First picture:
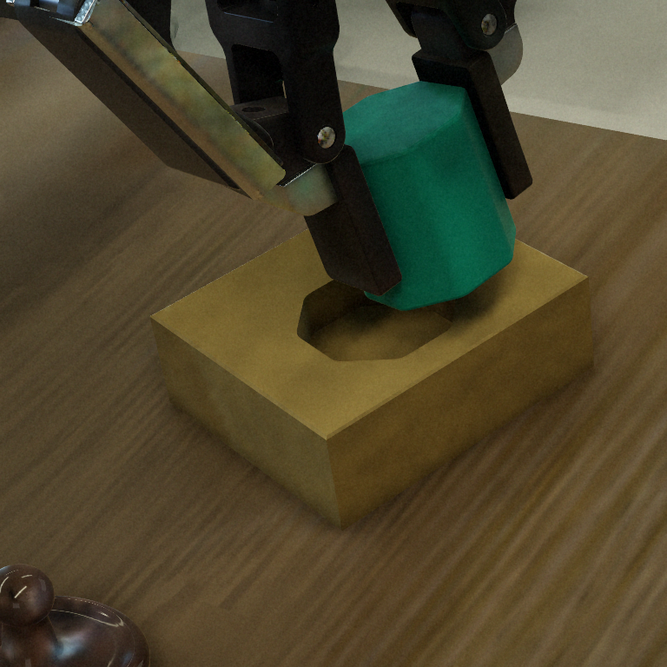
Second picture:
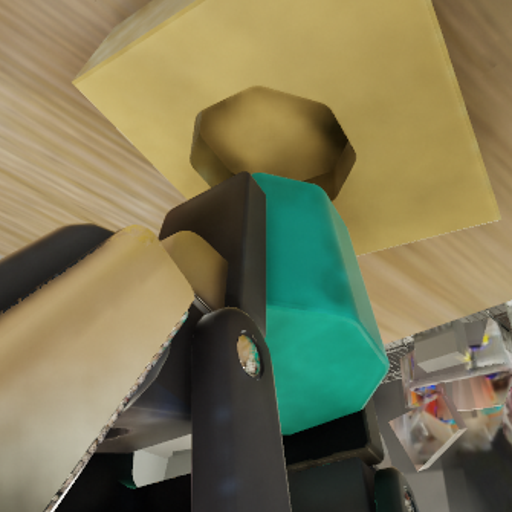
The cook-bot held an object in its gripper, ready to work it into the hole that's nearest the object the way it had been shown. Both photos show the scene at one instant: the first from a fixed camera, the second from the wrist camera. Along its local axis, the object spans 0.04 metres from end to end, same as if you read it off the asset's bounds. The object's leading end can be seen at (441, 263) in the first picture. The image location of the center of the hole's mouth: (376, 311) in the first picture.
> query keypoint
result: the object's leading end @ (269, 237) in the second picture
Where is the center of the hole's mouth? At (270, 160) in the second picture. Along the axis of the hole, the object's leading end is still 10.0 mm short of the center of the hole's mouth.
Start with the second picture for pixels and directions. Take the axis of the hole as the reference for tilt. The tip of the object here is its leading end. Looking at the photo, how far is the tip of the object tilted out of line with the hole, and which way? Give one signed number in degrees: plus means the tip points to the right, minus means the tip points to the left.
-6.0°
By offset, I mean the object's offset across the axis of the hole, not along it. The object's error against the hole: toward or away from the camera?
Away
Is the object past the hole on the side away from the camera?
Yes
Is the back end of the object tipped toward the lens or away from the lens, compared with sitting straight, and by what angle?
Toward the lens, 12.2°
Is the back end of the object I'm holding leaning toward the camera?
Yes.
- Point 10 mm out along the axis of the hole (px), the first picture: (371, 278)
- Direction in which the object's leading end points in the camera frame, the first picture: [0.34, 0.81, 0.48]
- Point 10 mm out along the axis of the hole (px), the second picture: (266, 189)
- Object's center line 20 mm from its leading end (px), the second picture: (272, 297)
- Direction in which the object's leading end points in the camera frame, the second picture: [-0.01, -0.57, 0.82]
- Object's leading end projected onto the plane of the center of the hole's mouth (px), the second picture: (272, 208)
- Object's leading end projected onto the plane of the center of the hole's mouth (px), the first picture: (445, 297)
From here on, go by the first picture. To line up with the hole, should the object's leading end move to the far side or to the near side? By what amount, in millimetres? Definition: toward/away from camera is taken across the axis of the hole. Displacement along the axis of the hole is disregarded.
2.3 mm to the near side
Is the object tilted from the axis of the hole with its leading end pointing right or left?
Right
